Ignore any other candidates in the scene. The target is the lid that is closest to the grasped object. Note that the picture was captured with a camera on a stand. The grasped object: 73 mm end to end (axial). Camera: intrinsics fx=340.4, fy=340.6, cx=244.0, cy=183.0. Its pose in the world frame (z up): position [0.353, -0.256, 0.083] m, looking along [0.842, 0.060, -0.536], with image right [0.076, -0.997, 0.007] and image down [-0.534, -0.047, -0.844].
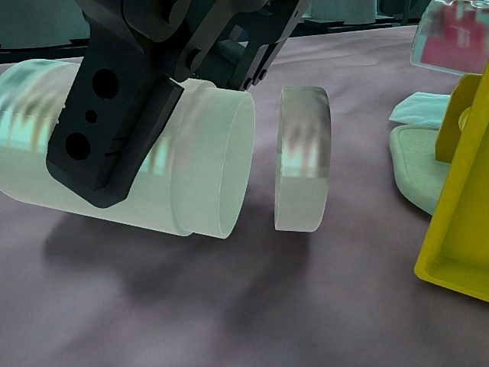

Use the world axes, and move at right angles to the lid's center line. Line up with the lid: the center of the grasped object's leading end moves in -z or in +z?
-z
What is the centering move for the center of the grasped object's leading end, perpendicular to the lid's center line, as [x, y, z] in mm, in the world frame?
[12.8, 0.0, -3.5]
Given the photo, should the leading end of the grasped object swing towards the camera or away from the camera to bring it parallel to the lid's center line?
Away
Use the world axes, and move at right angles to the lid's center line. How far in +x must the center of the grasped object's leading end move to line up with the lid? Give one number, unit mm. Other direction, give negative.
+13
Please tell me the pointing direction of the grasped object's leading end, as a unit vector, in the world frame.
[-0.16, -0.99, -0.05]
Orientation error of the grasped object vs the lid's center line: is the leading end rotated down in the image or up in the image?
Down
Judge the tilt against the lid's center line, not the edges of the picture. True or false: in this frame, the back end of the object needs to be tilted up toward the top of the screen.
False
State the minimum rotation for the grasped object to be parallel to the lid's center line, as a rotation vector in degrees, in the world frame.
[-3, 0, 9]
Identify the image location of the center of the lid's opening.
(278, 159)
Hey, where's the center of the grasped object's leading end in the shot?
(239, 166)
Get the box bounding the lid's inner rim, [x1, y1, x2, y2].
[274, 90, 283, 225]
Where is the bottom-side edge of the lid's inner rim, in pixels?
(275, 225)
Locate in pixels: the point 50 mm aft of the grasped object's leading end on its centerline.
(98, 142)
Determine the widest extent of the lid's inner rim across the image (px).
135 px
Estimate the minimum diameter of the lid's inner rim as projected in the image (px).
5 px
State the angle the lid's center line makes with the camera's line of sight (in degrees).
88.0 degrees
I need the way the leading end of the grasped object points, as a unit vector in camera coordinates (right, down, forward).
[0.97, 0.18, -0.16]
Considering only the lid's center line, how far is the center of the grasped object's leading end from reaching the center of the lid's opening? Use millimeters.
13 mm
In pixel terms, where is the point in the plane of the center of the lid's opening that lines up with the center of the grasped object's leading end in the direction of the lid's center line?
(279, 168)
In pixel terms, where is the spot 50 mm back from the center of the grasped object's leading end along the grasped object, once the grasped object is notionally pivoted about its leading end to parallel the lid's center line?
(87, 160)
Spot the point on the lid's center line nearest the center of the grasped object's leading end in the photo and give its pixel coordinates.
(242, 157)
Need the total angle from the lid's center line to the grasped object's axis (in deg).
9.6 degrees
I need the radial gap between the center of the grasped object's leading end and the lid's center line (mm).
13 mm
